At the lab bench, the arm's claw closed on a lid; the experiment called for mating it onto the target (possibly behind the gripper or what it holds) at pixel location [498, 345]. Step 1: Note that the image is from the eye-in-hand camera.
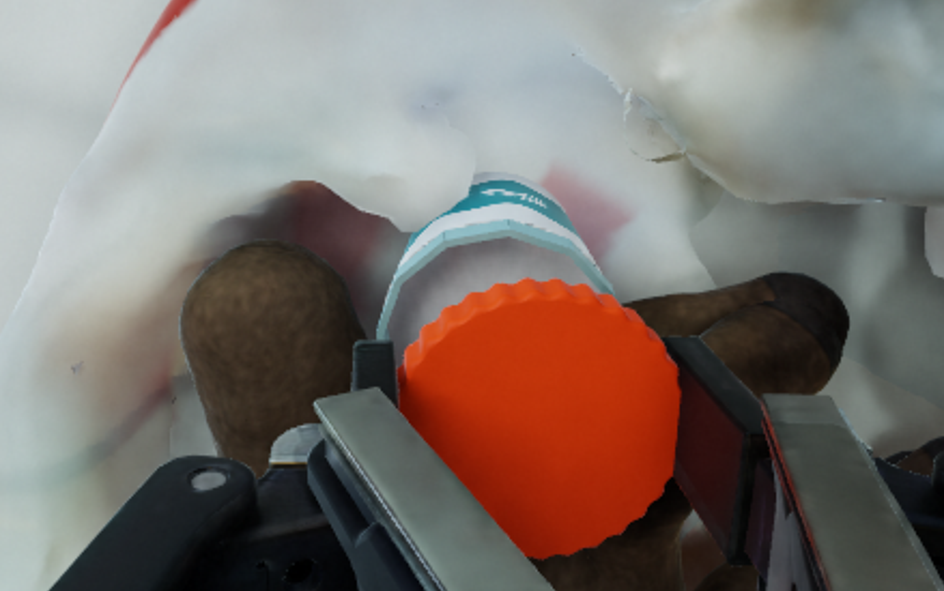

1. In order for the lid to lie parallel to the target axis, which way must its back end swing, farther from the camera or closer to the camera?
Farther
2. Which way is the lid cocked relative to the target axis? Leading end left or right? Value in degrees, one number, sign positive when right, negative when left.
-7
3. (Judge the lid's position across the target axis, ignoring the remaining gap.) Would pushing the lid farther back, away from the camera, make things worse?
Yes
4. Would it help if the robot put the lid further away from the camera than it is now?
No
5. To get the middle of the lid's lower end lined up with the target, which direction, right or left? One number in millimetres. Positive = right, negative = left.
-5
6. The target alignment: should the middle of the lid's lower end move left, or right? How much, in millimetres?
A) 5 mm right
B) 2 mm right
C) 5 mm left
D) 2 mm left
C
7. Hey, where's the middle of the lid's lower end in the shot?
(530, 411)
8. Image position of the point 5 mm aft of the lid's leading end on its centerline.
(535, 425)
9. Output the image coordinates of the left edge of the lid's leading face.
(386, 429)
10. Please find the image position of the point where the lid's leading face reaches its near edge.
(517, 276)
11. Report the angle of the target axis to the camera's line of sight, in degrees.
27
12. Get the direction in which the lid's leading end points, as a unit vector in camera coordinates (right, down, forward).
[-0.01, -0.28, 0.96]
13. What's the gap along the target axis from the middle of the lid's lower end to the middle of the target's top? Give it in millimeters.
9 mm
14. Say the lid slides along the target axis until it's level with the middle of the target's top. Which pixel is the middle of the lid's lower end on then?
(527, 386)
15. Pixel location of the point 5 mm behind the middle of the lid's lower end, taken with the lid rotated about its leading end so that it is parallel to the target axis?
(532, 426)
